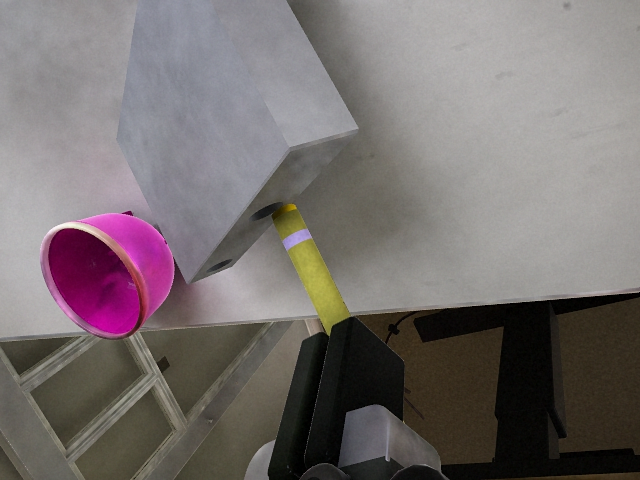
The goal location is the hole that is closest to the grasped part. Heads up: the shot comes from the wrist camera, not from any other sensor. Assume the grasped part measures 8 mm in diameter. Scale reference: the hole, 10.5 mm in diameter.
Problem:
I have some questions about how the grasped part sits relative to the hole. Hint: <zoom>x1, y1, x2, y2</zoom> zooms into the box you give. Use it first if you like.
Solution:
<zoom>210, 160, 340, 290</zoom>
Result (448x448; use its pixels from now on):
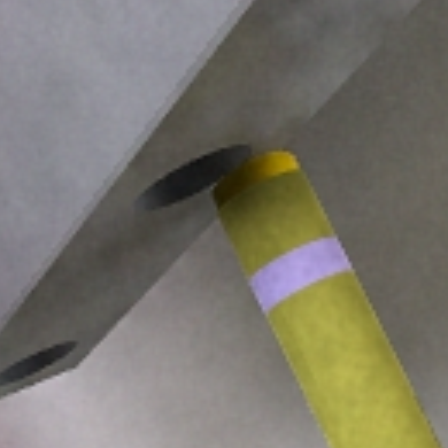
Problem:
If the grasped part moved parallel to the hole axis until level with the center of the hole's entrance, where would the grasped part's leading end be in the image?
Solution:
(247, 166)
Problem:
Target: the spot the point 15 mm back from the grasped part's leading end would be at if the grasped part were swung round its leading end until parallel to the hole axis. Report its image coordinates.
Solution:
(336, 334)
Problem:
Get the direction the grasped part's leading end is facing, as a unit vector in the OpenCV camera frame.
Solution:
[-0.44, -0.88, 0.15]
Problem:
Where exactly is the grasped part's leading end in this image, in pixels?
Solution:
(249, 171)
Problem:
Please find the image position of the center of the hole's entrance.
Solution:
(192, 178)
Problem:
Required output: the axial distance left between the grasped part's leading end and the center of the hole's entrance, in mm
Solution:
0.5
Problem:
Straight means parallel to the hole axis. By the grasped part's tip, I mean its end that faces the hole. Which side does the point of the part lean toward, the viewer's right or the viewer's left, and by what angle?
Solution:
The viewer's right, 2°
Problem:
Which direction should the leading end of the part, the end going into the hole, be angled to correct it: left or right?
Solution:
left
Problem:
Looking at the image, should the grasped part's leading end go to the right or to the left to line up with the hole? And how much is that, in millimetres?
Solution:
4.3 mm left
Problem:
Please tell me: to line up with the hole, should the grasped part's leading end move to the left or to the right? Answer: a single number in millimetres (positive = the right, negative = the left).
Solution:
-4.3
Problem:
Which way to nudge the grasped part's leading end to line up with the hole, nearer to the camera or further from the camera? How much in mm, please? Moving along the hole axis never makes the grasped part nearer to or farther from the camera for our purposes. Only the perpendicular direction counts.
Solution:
4.9 mm nearer
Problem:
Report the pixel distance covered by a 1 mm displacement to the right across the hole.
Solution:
12.9
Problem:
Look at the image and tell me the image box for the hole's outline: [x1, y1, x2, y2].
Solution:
[132, 144, 251, 211]
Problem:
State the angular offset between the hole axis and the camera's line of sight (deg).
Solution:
77
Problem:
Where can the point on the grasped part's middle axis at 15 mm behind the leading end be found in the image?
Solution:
(331, 336)
